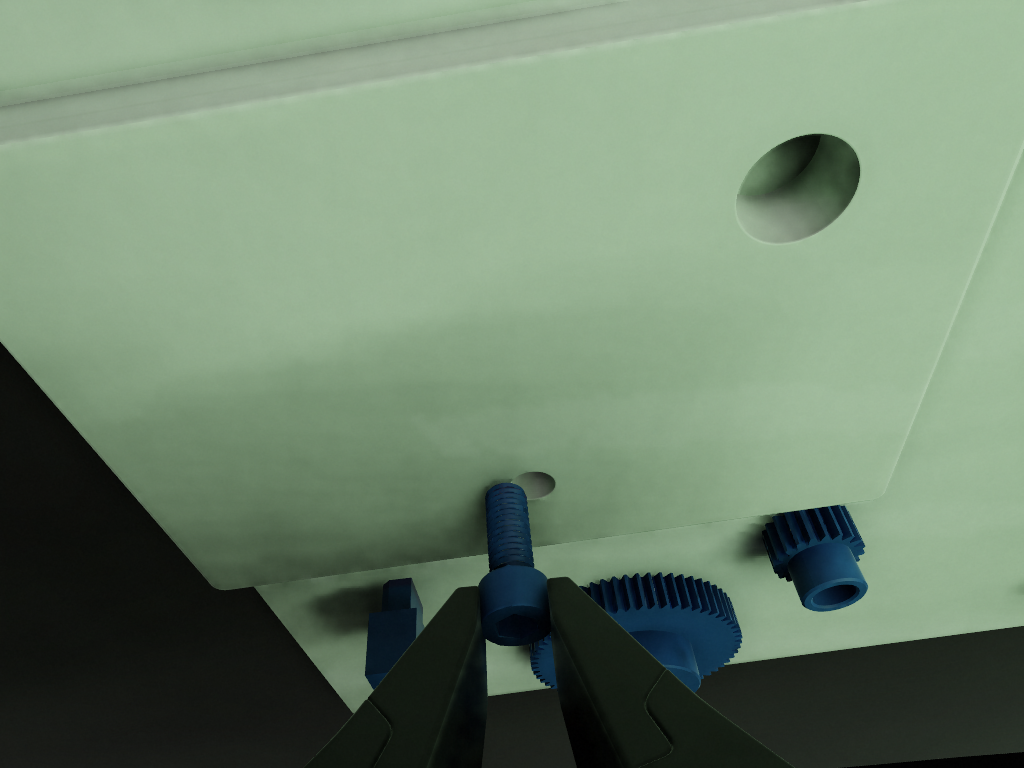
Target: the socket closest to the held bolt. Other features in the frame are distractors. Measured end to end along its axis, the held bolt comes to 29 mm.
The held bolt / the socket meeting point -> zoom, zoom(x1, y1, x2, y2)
zoom(380, 450, 630, 700)
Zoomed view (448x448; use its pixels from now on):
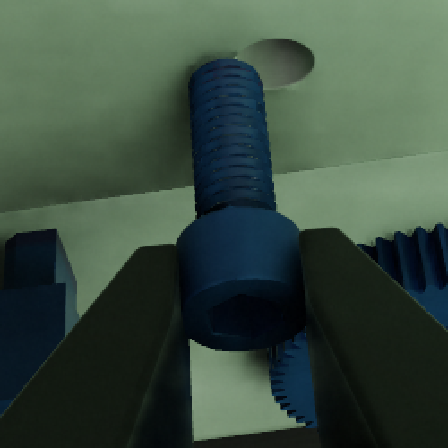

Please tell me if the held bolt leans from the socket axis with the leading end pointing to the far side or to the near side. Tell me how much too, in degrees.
5 degrees to the far side

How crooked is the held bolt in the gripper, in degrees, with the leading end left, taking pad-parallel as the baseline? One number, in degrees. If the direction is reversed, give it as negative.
1

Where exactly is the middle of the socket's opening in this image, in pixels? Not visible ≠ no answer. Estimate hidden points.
(273, 65)

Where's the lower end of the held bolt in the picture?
(225, 83)

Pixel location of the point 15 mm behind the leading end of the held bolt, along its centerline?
(235, 196)

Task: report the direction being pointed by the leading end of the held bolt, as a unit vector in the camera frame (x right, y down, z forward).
[-0.08, -0.64, 0.76]

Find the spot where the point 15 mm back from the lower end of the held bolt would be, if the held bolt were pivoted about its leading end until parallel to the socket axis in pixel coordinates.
(235, 203)

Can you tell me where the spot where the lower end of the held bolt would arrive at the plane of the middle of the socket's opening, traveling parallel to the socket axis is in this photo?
(224, 68)

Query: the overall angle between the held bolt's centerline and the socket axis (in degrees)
5
